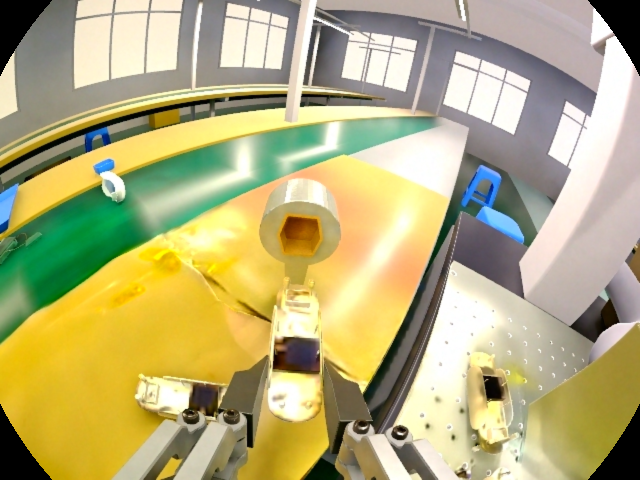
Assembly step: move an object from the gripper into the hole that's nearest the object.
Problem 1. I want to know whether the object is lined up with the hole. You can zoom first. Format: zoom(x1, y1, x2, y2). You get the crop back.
zoom(160, 90, 520, 450)
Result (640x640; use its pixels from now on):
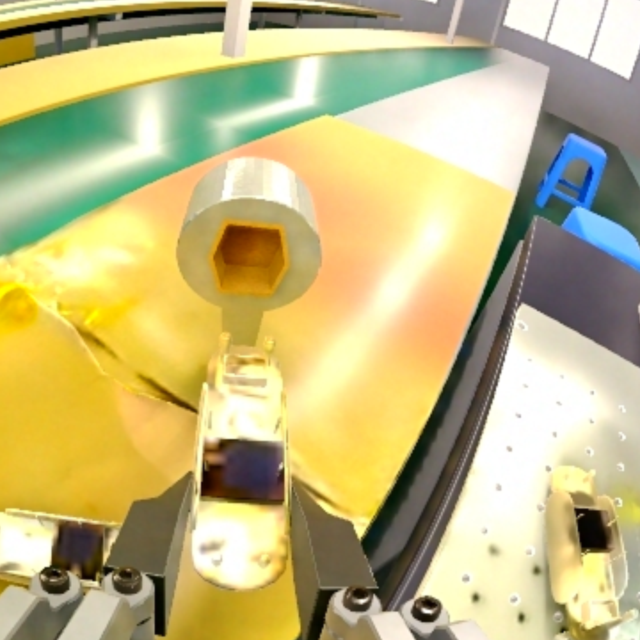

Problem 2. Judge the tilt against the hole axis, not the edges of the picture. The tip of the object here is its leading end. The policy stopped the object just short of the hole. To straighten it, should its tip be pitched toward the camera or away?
Its tip should be pitched away from the camera.

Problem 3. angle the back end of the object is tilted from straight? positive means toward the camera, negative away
-2°

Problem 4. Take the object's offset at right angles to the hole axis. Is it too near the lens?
No

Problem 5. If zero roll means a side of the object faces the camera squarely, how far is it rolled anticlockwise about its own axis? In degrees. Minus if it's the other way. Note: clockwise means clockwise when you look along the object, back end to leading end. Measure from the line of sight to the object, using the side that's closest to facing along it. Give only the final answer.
-4

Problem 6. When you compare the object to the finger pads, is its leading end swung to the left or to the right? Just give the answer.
left
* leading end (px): (245, 347)
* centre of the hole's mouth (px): (249, 260)
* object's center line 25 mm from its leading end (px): (243, 399)
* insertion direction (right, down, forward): [-0.04, -0.62, 0.79]
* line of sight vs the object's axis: 50 degrees
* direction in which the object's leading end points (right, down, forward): [-0.03, -0.64, 0.77]
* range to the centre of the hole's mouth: 18.1 cm
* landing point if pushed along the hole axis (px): (247, 300)
